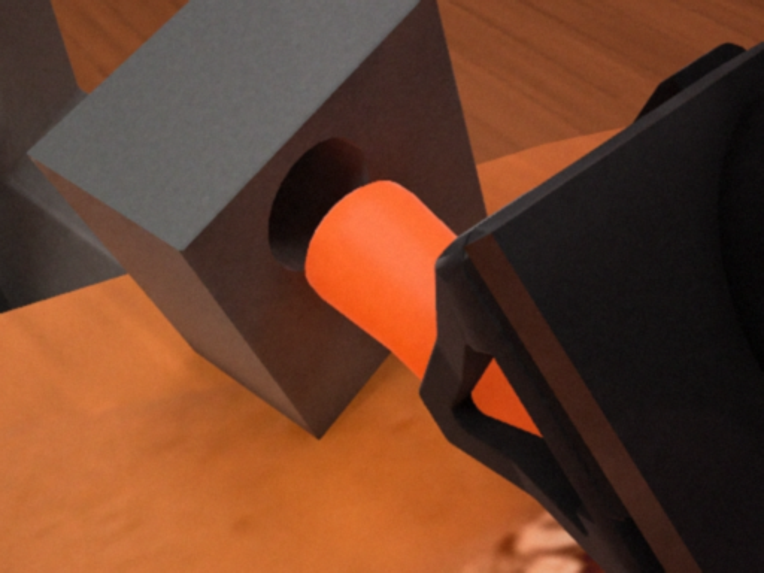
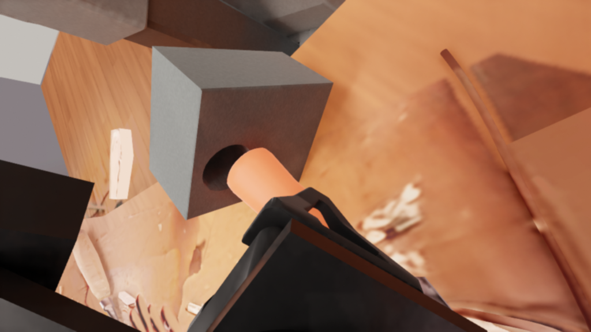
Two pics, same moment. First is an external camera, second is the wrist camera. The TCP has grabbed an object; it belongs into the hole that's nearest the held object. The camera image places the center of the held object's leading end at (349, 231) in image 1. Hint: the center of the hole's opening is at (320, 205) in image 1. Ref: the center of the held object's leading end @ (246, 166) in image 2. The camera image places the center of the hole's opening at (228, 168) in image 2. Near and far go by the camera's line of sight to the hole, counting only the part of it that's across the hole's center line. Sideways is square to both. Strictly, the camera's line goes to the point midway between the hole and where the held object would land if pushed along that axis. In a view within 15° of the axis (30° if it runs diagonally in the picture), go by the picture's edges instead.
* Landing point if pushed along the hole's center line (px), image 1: (338, 224)
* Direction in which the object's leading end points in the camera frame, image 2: [-0.69, -0.63, 0.34]
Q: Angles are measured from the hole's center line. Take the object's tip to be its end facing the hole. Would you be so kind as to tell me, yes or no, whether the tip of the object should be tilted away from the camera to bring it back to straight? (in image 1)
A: Yes
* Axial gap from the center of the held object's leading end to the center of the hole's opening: 4.1 mm
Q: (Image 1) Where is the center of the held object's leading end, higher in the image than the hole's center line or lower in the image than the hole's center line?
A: Lower
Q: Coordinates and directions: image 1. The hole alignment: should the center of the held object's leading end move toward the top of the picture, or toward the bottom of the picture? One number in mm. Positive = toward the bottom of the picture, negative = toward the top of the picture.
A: -2.1
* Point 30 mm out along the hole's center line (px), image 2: (256, 198)
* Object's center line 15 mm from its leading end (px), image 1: (391, 266)
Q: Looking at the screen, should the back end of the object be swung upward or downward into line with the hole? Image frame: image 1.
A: upward
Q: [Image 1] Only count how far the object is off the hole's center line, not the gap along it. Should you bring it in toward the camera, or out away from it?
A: In toward the camera
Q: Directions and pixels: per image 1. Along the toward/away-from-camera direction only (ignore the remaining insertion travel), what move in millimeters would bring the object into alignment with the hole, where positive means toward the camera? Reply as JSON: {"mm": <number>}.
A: {"mm": 10.2}
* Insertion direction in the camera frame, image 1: [-0.75, -0.43, 0.50]
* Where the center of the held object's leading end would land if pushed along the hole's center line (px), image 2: (242, 162)
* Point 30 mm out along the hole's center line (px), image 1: (416, 256)
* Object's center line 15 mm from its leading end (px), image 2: (261, 181)
